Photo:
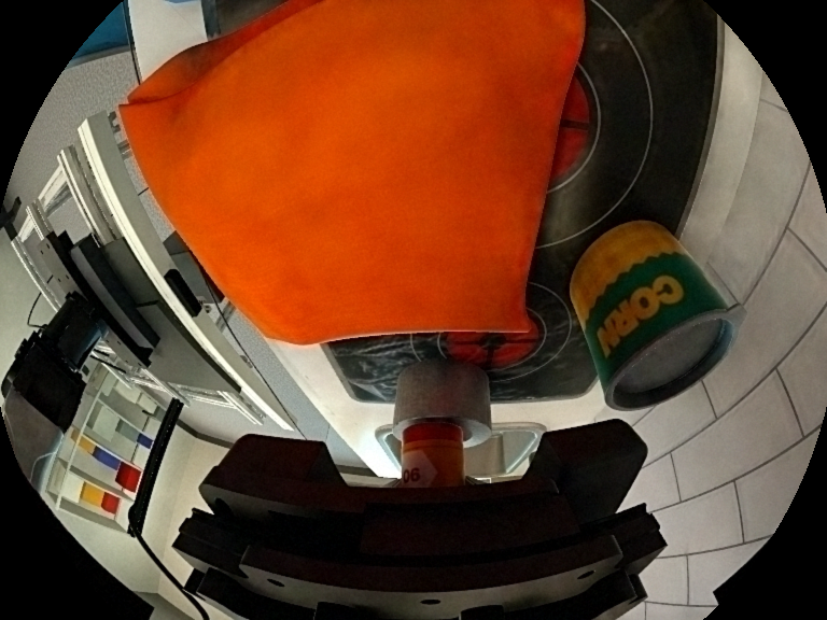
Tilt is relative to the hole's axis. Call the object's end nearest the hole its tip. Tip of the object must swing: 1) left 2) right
2

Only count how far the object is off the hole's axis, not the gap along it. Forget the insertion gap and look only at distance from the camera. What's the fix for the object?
Move it away from the camera.

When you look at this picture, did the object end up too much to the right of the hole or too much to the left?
left

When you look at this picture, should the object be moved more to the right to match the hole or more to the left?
right
